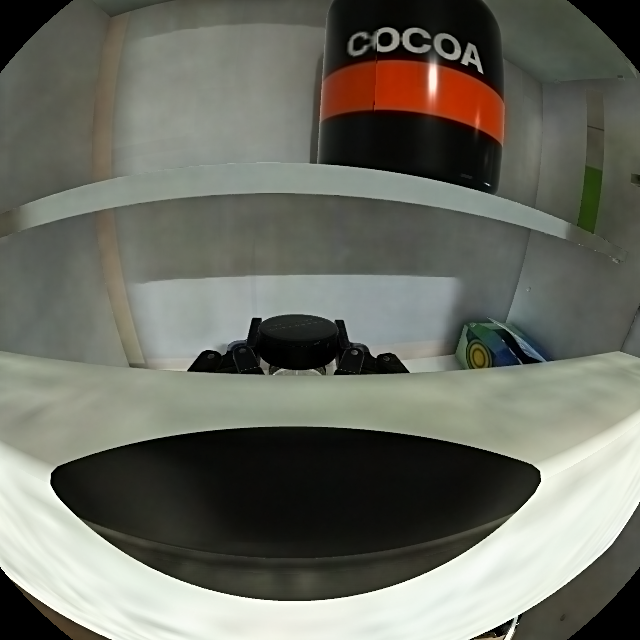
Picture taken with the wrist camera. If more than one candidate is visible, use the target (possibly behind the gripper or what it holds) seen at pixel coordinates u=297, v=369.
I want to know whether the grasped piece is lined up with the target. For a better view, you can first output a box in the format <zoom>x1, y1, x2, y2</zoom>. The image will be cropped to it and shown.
<zoom>230, 310, 380, 460</zoom>
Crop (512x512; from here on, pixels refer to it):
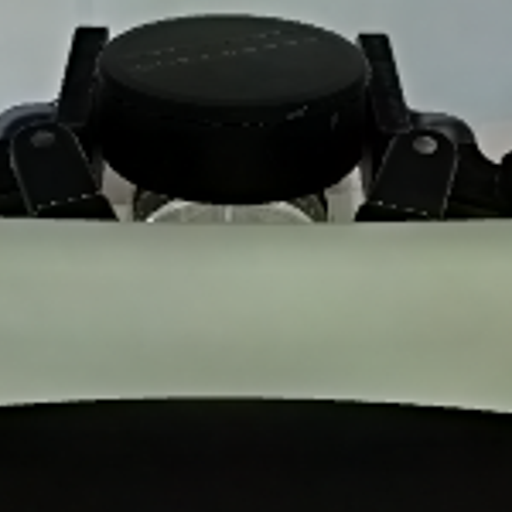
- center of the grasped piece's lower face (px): [231, 142]
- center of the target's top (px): [230, 202]
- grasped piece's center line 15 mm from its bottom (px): [232, 74]
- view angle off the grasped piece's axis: 64°
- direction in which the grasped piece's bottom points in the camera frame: [-0.05, 0.95, 0.32]
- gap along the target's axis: 27 mm
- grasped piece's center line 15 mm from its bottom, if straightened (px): [232, 79]
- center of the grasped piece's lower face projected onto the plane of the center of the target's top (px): [230, 240]
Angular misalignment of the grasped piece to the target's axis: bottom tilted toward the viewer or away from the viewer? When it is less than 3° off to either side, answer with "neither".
toward
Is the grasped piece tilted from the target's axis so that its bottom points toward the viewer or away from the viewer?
toward
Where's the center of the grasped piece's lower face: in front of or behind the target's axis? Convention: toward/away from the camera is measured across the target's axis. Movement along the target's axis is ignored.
in front
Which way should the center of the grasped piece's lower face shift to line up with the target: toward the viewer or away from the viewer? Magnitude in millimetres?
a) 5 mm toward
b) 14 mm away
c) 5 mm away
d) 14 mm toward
b
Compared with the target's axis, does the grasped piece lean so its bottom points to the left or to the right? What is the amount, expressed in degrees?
0°
